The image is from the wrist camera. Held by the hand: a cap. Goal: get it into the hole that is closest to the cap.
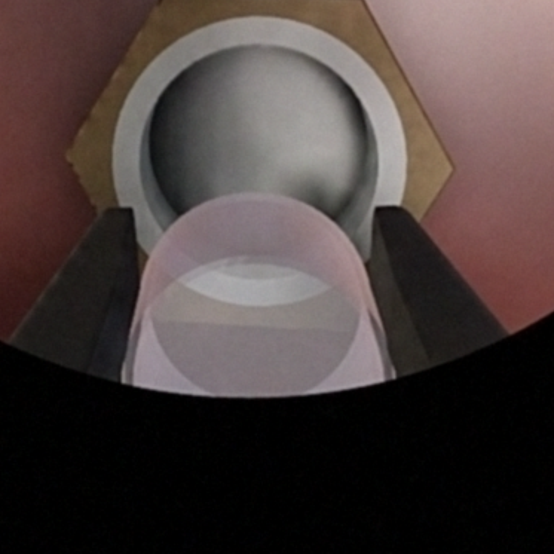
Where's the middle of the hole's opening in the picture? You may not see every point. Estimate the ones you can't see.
(257, 162)

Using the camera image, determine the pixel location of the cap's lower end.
(254, 303)

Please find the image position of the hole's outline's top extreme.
(258, 43)

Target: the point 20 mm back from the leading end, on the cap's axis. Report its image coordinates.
(257, 370)

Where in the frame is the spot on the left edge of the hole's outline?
(138, 160)

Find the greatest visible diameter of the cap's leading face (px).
231 px

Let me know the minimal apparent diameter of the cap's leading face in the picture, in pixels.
219 px

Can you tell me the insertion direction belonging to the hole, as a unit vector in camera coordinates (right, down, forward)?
[0.10, -0.08, 0.99]

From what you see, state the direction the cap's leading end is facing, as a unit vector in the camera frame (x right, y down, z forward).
[0.09, -0.14, 0.99]

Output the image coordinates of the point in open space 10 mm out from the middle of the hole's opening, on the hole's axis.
(258, 177)

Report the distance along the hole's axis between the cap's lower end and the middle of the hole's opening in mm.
Hard to tell when looking along the axis: probably 1 to 18 mm. A side view would settle it.

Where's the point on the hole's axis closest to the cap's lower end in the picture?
(258, 176)

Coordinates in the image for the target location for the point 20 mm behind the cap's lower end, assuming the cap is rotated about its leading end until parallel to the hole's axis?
(254, 358)

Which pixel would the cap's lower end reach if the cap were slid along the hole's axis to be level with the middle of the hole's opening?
(254, 282)

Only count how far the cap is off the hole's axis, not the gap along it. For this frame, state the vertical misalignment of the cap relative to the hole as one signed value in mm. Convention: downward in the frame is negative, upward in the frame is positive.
-14.0 mm

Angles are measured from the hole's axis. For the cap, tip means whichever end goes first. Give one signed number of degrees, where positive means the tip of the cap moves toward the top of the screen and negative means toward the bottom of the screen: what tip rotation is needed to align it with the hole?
-3
